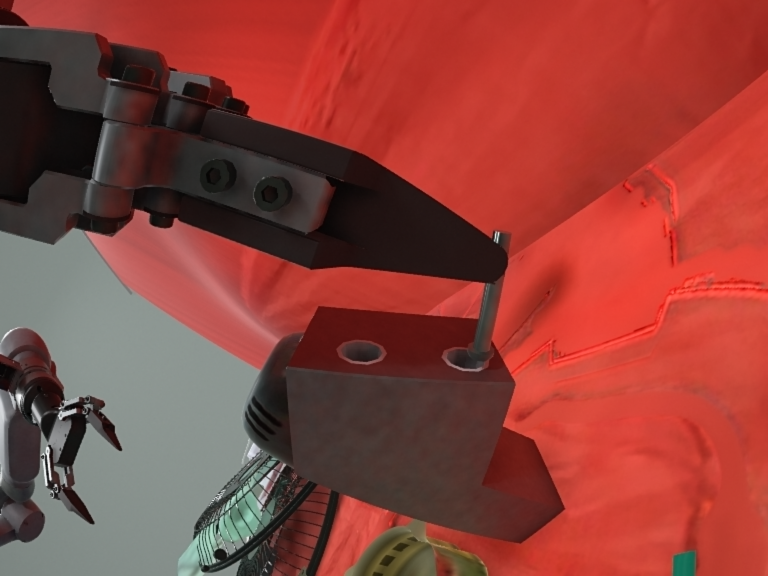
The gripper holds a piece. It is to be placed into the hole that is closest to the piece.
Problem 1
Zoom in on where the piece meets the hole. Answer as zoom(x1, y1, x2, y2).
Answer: zoom(410, 250, 570, 410)
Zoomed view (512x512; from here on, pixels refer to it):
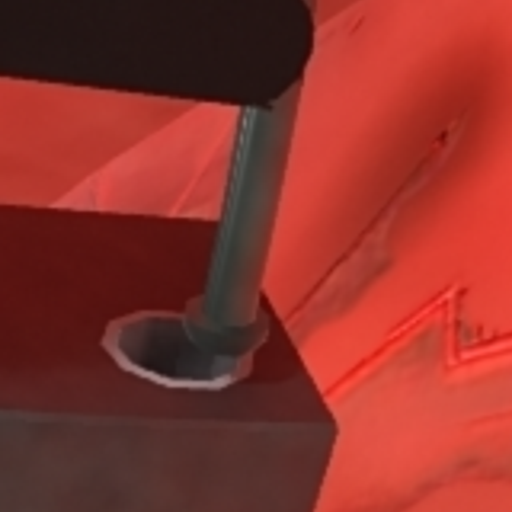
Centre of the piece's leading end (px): [221, 344]
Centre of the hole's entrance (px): [178, 347]
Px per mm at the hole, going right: 13.3
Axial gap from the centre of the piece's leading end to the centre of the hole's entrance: 2.3 mm
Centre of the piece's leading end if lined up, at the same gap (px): [184, 319]
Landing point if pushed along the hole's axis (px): [214, 372]
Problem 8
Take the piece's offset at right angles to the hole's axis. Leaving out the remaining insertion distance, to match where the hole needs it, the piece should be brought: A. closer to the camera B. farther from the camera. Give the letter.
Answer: B
